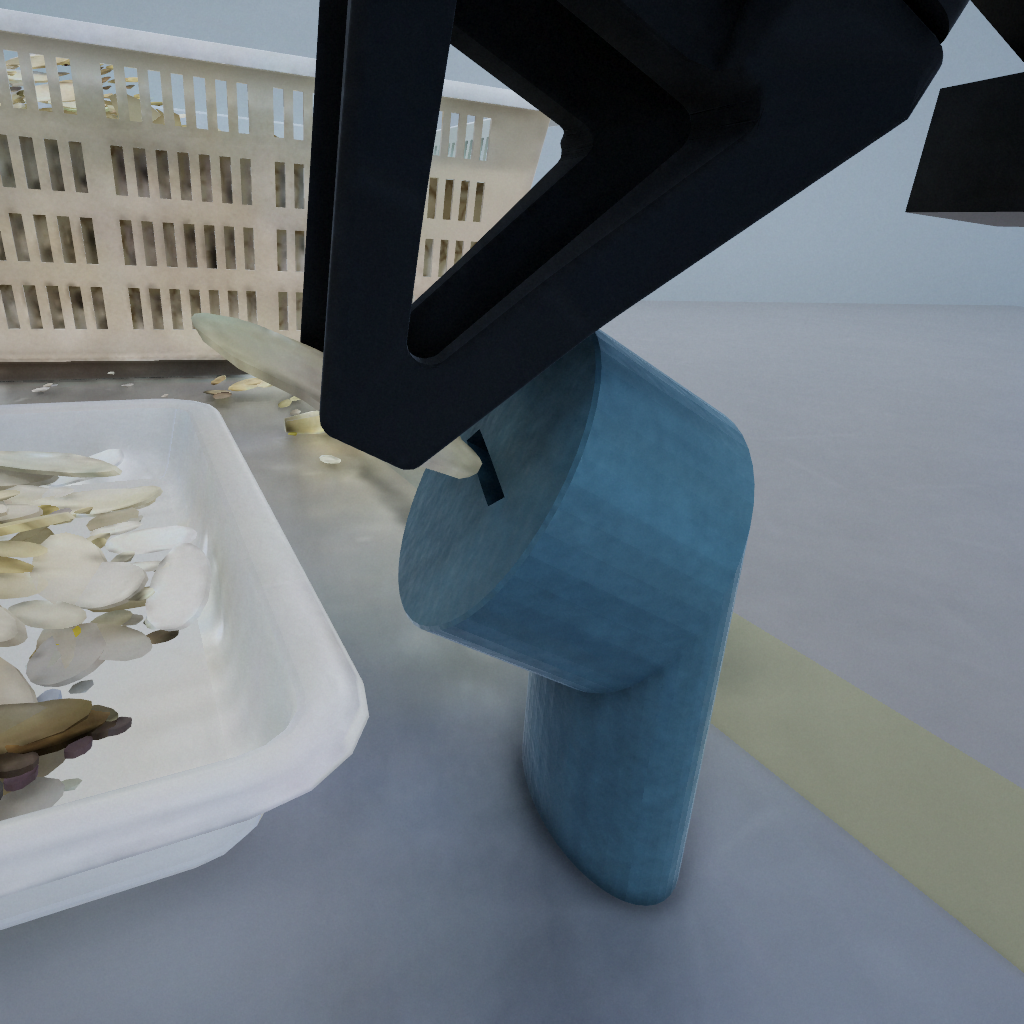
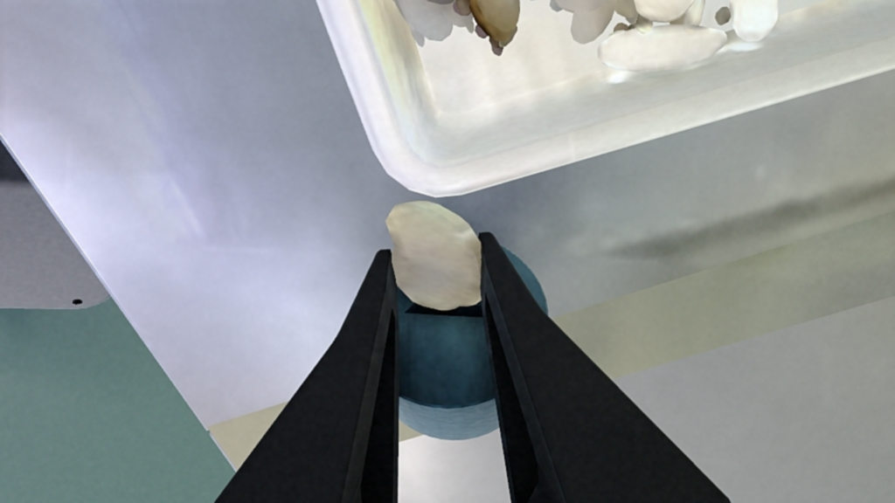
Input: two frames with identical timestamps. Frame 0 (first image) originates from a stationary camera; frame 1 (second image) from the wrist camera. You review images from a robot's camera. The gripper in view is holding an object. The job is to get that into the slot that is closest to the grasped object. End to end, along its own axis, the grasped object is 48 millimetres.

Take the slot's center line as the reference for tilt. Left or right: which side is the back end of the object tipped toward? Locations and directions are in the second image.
Left
